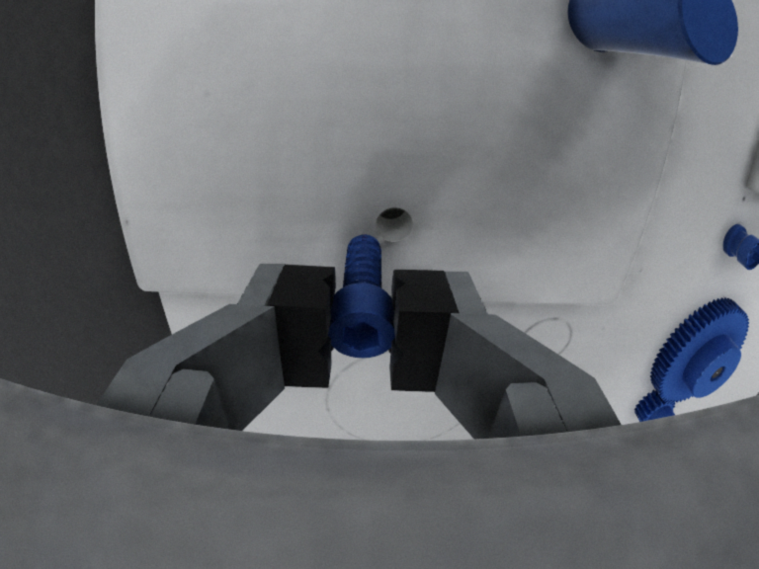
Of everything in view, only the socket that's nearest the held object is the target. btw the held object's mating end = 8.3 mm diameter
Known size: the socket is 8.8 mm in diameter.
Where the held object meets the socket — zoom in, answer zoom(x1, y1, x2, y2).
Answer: zoom(260, 190, 450, 380)
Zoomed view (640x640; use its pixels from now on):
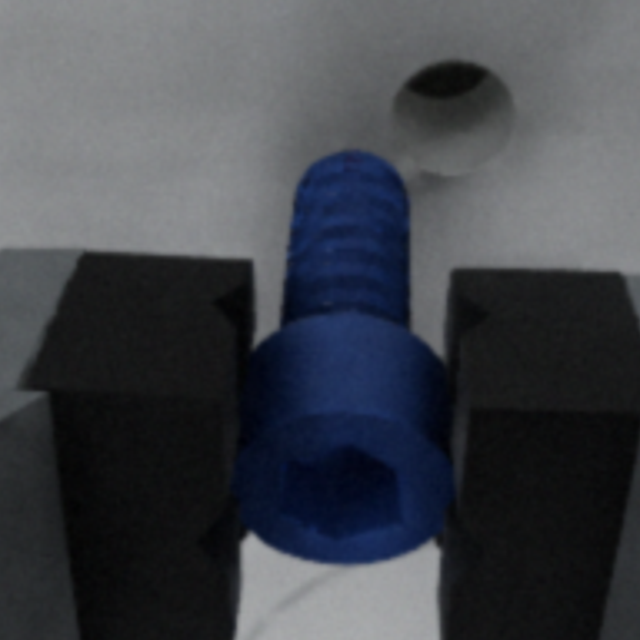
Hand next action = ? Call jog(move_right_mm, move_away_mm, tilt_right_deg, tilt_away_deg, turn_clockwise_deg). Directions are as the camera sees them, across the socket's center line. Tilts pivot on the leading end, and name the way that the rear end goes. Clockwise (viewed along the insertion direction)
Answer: jog(7.7, -4.0, 2, -6, 0)
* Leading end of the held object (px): [352, 198]
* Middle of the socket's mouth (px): [453, 119]
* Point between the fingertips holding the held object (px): [348, 352]
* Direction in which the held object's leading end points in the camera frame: [-0.01, -0.64, 0.77]
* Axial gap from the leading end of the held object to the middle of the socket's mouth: 0.35 cm
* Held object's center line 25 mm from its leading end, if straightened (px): [353, 410]
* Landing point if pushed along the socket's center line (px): [352, 176]
